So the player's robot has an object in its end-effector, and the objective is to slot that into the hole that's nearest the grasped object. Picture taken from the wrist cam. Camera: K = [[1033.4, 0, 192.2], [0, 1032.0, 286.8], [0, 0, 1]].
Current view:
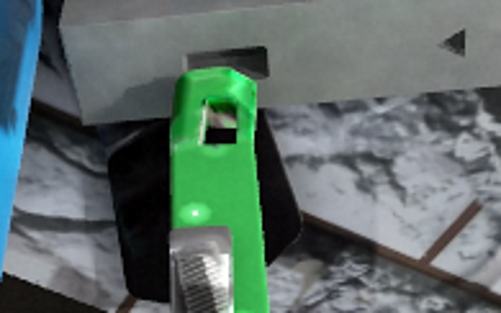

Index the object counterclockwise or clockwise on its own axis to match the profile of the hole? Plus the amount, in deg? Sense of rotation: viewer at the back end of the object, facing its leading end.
Counterclockwise, 6.5°
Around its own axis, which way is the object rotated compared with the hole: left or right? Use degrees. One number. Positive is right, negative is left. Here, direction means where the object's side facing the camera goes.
6.5
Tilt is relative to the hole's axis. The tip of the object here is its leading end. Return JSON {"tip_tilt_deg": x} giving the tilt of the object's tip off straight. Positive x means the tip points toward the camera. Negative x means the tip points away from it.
{"tip_tilt_deg": 3.3}
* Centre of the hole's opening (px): (225, 66)
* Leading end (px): (213, 78)
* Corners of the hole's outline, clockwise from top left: (181, 54), (266, 45), (269, 78), (186, 86)
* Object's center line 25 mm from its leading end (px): (214, 130)
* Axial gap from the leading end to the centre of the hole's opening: 6.8 mm
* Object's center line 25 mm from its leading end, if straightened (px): (213, 126)
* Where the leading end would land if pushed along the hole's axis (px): (213, 66)
